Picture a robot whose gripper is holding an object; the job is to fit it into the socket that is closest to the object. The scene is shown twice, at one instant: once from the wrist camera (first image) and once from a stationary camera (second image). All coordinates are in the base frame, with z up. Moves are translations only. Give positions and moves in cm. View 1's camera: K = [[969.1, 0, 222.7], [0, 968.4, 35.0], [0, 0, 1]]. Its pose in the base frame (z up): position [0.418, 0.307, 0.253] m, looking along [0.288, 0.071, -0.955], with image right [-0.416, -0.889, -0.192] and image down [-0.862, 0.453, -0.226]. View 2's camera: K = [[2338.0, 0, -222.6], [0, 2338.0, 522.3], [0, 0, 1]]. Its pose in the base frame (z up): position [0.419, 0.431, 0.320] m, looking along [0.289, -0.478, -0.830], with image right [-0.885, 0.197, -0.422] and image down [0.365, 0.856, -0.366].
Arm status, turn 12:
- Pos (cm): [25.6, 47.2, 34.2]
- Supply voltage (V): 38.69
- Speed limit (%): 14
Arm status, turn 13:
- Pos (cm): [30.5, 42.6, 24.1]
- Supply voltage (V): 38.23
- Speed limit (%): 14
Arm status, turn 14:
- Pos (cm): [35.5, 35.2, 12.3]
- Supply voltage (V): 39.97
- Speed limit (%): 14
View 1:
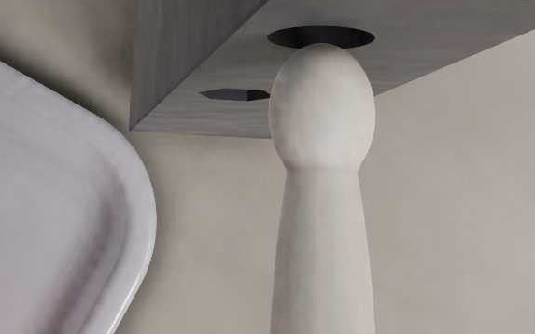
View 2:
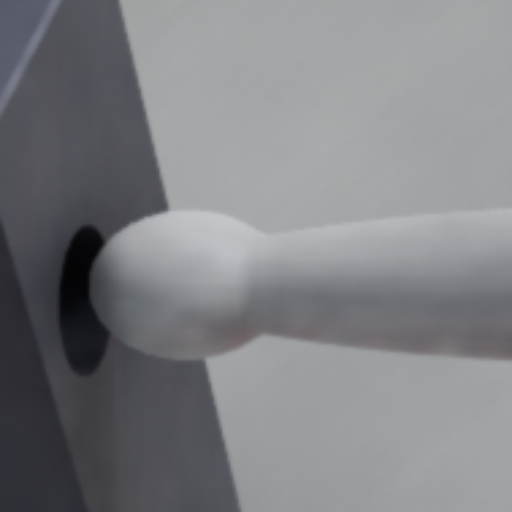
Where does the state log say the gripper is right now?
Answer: [35.5, 35.2, 12.3]
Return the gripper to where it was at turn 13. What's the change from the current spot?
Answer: [-5.0, 7.4, 11.8]
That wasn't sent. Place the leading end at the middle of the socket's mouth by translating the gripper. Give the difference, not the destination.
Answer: [0.2, 0.0, -0.3]
